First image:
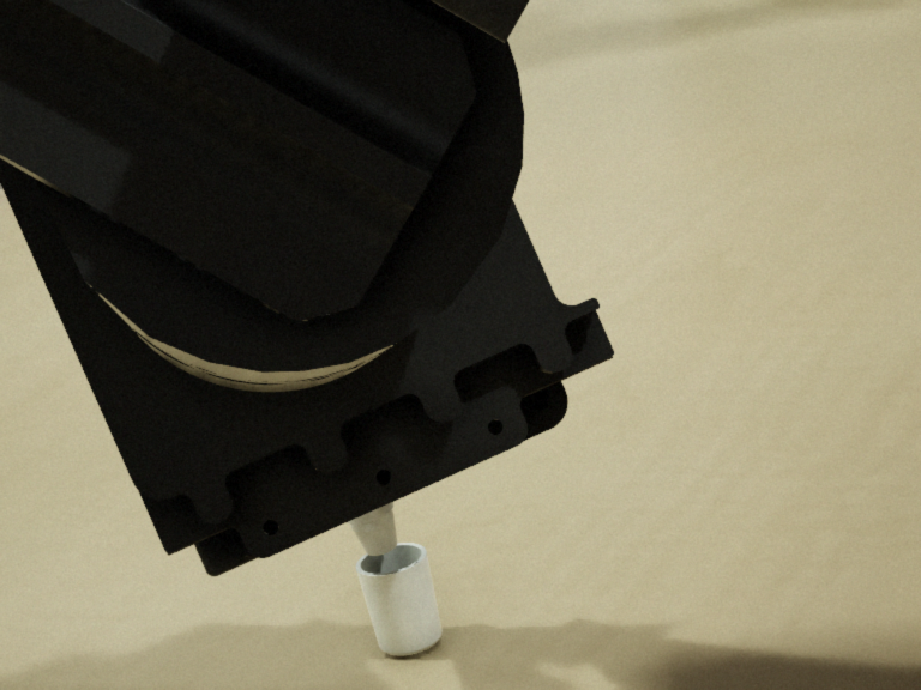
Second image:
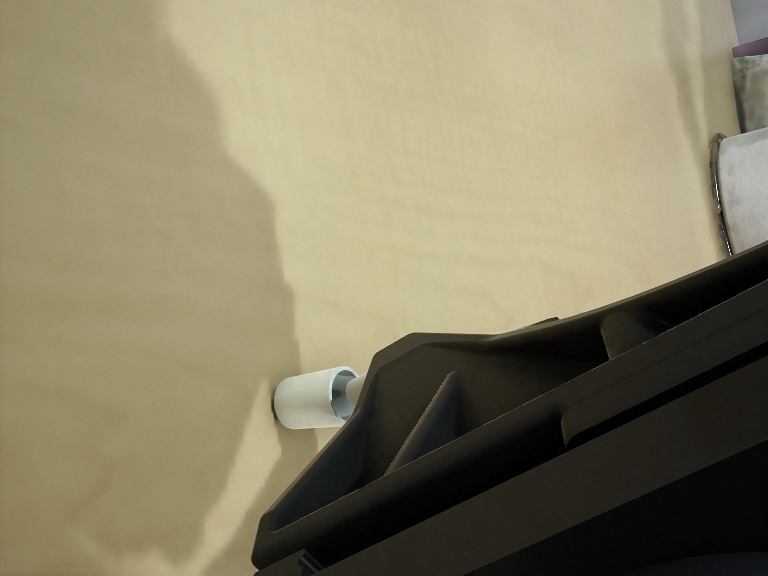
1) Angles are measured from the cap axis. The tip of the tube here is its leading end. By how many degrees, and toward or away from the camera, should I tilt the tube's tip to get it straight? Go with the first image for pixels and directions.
3 degrees, toward the camera.
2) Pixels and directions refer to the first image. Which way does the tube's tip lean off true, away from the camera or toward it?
Away
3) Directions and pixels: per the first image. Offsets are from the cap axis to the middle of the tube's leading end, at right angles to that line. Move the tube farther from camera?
Yes
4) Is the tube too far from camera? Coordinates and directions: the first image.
No
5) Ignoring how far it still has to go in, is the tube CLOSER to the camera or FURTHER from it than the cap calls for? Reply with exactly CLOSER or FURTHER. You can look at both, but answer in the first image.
CLOSER
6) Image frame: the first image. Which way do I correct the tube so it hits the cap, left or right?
right
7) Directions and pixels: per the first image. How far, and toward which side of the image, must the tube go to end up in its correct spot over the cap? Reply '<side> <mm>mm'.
right 1.2mm
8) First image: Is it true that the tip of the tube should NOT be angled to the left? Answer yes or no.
no
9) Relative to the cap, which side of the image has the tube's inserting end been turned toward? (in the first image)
Right
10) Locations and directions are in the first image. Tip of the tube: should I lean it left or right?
Left.
